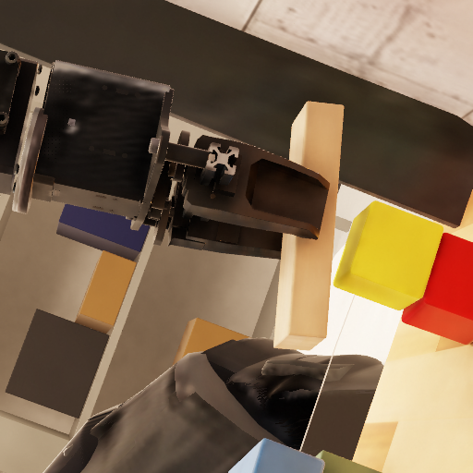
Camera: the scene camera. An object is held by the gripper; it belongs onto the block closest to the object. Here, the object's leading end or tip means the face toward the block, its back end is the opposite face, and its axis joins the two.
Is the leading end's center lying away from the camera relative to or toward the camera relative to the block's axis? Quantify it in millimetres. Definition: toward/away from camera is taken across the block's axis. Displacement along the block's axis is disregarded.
Hard to tell from this view: somewhere between 8.0 mm toward and 3.0 mm away. A closer look or another angle would help.
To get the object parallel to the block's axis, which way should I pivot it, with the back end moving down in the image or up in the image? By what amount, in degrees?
up, 13°
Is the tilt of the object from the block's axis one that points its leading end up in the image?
yes
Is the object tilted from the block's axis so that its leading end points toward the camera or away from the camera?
away
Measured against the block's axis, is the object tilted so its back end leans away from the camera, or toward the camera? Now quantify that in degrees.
toward, 3°
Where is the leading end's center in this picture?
(327,228)
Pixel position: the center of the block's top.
(351,243)
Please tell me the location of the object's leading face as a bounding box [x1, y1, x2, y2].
[310, 104, 344, 351]
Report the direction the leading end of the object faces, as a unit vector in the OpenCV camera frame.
[0.98, 0.13, 0.14]
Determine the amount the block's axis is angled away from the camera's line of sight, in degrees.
81°
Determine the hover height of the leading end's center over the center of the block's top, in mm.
10.9 mm
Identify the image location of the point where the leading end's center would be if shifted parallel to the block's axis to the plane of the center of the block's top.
(353,238)
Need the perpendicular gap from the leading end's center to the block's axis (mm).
2.1 mm
